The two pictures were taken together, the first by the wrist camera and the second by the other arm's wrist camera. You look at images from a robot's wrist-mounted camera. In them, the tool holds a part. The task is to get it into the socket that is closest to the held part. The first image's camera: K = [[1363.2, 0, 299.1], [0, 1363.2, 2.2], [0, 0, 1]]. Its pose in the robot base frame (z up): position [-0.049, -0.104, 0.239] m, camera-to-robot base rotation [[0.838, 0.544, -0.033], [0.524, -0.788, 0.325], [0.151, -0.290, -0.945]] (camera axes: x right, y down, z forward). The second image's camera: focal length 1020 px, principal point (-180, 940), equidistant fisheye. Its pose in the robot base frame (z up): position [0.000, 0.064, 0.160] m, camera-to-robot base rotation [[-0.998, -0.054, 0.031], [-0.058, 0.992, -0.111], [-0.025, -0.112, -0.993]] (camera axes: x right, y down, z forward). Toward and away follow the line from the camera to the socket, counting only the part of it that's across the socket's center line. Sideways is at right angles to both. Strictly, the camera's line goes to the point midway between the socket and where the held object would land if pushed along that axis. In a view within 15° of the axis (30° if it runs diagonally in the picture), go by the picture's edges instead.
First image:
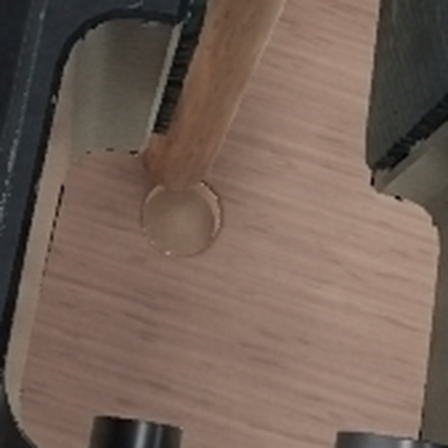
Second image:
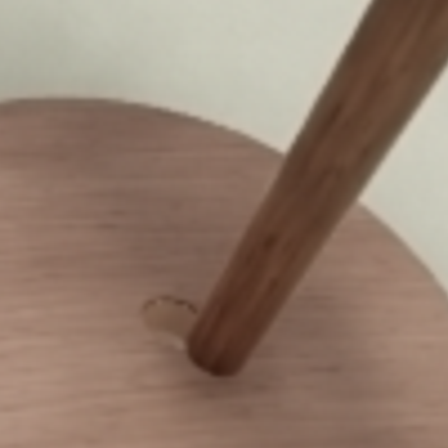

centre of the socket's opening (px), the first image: (181, 215)
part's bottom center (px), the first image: (176, 154)
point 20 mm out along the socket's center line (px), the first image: (191, 196)
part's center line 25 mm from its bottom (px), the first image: (192, 110)
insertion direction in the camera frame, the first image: [-0.15, 0.29, 0.95]
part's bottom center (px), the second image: (214, 352)
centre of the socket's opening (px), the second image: (176, 322)
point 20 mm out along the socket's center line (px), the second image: (206, 251)
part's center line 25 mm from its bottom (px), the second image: (262, 273)
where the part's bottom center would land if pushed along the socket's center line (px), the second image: (212, 357)
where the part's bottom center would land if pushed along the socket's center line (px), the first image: (176, 156)

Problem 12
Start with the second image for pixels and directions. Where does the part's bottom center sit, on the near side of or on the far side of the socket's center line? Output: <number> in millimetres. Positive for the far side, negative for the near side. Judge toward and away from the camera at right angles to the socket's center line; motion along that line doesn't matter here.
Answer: -4.5

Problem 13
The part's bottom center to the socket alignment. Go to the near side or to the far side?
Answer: far side

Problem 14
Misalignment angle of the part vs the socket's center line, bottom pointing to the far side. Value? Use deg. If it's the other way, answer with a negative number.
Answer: 3.6
